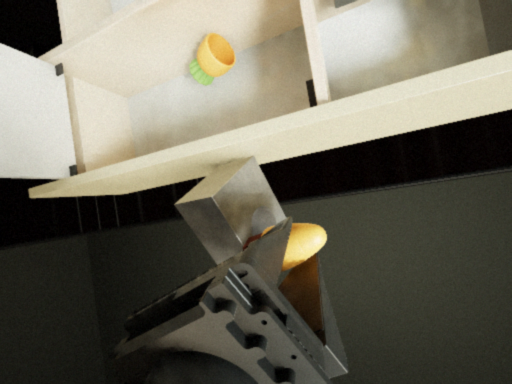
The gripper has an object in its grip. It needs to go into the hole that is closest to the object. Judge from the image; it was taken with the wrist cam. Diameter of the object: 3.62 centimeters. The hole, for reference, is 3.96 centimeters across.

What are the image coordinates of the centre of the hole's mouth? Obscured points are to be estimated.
(264, 226)
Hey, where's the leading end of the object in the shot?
(255, 254)
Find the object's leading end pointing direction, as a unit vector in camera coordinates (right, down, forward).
[-0.69, 0.38, 0.61]
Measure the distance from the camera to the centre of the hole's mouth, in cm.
23.4 cm
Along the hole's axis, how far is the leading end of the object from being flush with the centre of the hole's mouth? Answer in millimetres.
3.1 mm
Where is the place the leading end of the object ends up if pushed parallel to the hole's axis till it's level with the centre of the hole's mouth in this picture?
(252, 254)
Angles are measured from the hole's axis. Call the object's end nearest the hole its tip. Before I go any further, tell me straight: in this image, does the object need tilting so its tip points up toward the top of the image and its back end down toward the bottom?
Yes
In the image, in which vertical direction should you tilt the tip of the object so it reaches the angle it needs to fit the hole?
Up
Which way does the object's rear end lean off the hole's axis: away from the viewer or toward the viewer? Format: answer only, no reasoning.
toward
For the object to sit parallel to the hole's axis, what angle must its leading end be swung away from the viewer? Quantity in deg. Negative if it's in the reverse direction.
-3.9
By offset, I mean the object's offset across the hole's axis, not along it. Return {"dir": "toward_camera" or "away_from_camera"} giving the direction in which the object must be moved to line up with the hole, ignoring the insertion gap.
{"dir": "away_from_camera"}
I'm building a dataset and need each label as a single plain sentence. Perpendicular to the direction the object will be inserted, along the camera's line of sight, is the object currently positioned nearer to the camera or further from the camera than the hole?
It is positioned nearer to the camera.
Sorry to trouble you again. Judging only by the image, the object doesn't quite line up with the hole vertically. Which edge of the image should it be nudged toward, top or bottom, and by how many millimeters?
Top, 25.1 mm
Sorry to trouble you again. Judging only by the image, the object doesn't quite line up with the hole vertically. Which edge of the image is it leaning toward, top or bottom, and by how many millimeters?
Bottom, 25.1 mm
